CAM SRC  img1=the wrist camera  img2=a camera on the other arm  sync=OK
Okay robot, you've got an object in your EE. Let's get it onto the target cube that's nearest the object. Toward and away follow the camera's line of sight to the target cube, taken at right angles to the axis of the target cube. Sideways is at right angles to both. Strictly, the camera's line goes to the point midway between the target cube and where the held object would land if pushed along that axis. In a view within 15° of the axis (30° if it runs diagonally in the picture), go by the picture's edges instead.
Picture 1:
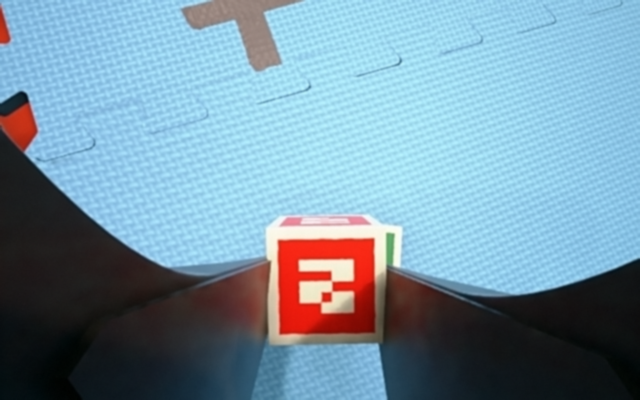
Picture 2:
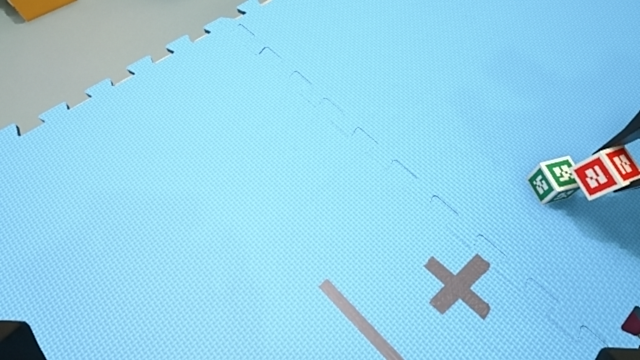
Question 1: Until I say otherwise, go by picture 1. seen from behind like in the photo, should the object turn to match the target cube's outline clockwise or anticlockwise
clockwise
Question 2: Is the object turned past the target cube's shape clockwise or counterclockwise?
counterclockwise
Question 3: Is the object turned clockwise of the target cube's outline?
No.
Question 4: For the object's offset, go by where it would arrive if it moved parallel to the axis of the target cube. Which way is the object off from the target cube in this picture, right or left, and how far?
Left, 20.5 mm
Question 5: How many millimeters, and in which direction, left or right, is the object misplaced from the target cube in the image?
20.5 mm, left
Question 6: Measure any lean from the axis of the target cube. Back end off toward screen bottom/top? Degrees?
Toward screen bottom, 13.3°
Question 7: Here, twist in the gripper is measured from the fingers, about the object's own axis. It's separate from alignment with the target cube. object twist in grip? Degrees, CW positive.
-5.2°
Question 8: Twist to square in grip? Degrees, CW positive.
+5.2°
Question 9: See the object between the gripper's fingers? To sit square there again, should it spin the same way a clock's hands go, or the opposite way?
It should spin the same way as a clock's hands, by 5.2°.
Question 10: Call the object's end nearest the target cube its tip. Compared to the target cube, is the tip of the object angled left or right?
Right.
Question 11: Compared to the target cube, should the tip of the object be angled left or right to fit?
Left.
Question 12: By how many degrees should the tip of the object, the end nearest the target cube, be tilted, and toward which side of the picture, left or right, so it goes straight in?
8.7° to the left
